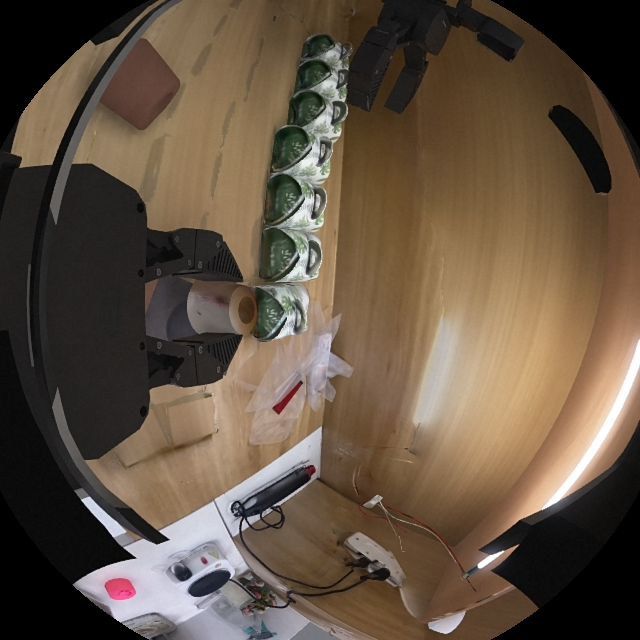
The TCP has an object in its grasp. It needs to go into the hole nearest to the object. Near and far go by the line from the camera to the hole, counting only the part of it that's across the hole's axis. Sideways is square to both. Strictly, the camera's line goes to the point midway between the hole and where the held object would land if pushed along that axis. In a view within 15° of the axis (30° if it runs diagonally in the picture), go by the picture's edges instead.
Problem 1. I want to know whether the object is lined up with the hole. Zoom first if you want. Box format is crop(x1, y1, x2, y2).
crop(110, 220, 310, 420)
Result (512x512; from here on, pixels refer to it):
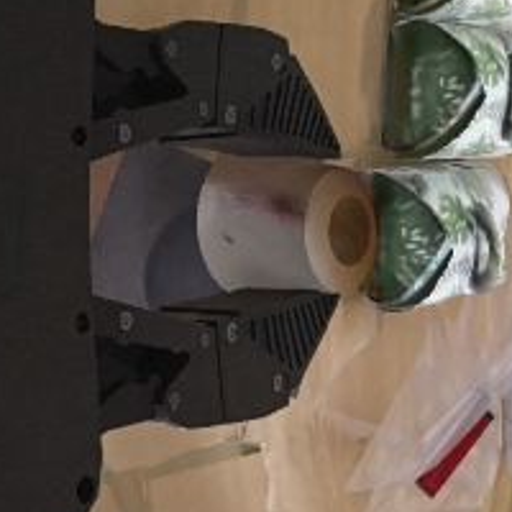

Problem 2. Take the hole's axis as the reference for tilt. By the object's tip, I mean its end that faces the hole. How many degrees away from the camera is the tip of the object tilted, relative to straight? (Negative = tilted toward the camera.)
-11.7°

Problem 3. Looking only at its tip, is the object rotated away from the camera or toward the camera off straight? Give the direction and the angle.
Toward the camera, 11.7°

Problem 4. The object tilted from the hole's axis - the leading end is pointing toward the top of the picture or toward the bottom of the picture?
Down

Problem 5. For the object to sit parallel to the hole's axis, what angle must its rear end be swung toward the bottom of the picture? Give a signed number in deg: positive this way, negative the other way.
17.3

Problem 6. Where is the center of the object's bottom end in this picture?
[251, 220]

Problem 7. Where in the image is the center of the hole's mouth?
[211, 274]

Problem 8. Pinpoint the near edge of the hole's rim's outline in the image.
[152, 244]

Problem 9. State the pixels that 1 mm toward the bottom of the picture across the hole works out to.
2.7

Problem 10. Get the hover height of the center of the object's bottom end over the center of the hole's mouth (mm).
21 mm

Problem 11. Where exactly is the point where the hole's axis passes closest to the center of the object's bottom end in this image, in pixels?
[235, 290]

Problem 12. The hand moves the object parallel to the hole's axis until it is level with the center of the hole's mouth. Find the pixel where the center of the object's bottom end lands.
[226, 209]
